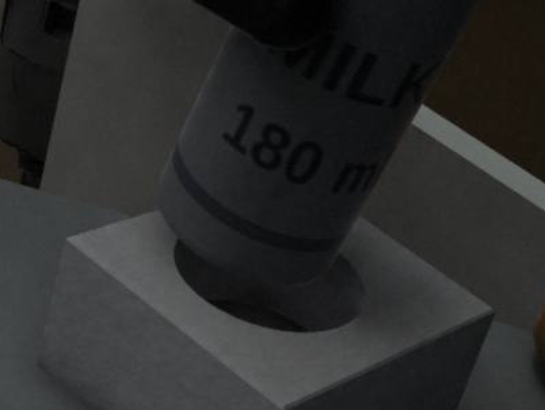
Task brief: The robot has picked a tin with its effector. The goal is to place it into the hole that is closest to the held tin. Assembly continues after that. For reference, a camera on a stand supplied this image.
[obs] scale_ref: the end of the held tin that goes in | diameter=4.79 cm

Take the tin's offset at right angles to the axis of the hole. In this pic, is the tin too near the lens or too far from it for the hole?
Too far

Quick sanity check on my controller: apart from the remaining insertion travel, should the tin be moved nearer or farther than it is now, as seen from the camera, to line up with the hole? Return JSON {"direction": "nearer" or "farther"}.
{"direction": "nearer"}

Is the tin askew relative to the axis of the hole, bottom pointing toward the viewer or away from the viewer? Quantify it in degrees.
away, 1°
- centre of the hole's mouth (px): (270, 272)
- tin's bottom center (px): (244, 225)
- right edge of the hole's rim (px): (365, 300)
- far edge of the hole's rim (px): (284, 224)
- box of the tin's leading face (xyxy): [156, 166, 329, 288]
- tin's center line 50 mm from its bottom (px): (328, 62)
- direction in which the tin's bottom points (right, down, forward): [-0.42, 0.75, 0.51]
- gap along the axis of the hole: 4 mm
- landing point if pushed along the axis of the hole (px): (239, 239)
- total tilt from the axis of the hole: 9°
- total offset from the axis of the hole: 14 mm
